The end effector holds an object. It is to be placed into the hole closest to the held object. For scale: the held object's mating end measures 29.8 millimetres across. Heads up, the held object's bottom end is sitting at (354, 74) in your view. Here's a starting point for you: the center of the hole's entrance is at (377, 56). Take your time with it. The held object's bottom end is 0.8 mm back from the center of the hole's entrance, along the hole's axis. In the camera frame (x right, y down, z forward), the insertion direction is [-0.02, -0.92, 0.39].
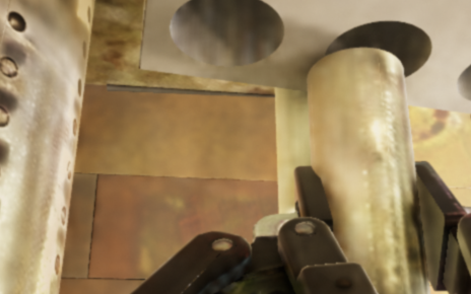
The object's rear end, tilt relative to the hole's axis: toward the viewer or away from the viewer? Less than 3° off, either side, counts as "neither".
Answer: neither
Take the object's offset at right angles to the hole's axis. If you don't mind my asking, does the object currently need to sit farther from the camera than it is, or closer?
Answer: closer
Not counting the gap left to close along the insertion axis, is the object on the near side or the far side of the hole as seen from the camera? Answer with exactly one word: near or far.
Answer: far
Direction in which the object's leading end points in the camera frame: [-0.02, -0.93, 0.37]
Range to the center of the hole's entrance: 18.0 cm
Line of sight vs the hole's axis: 54°
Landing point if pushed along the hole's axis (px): (354, 72)
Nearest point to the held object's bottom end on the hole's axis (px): (377, 58)
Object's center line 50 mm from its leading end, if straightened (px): (368, 225)
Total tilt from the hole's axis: 1°
